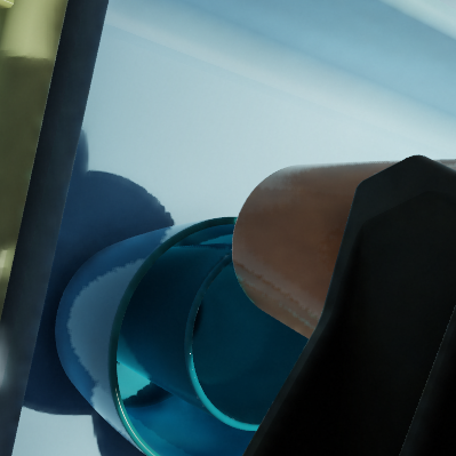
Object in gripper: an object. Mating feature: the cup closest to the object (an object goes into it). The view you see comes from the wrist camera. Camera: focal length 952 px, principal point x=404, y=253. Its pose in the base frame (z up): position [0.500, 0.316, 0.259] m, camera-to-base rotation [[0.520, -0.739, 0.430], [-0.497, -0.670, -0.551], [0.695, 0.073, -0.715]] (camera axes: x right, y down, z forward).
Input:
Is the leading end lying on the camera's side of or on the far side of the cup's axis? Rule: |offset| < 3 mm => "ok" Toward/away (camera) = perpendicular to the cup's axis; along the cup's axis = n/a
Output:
camera's side
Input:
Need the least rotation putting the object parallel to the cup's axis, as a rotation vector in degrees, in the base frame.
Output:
[-1, 5, 0]
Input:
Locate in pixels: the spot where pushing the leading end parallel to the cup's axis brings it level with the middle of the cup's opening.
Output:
x=249, y=236
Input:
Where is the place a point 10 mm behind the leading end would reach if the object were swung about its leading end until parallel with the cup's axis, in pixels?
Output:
x=329, y=244
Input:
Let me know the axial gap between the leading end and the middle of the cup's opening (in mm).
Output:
16.0
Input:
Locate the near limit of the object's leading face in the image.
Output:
x=231, y=227
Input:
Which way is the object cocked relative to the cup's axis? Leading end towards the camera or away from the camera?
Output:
away
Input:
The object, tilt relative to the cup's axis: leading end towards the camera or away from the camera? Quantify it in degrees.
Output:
2 degrees away
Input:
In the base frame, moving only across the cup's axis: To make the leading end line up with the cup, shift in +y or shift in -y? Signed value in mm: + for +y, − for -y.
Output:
-19.1
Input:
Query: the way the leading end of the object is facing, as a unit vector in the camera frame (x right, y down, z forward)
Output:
[-0.66, -0.16, 0.74]
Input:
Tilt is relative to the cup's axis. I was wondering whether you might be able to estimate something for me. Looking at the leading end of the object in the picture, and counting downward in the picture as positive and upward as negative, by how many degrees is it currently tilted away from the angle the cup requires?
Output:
-5°
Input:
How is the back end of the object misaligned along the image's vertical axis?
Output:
Tilted down
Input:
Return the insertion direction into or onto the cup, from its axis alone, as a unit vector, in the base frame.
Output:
[0.00, 0.00, -1.00]
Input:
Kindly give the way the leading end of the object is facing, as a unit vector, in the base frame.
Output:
[0.09, 0.02, -1.00]
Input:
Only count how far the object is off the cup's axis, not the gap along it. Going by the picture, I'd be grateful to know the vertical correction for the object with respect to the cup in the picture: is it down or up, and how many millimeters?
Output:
Down, 19.9 mm
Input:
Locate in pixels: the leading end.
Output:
x=296, y=241
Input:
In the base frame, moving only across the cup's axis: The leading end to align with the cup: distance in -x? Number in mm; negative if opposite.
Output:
11.3
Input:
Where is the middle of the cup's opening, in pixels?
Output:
x=270, y=336
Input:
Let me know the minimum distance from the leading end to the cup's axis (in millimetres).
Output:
22.2
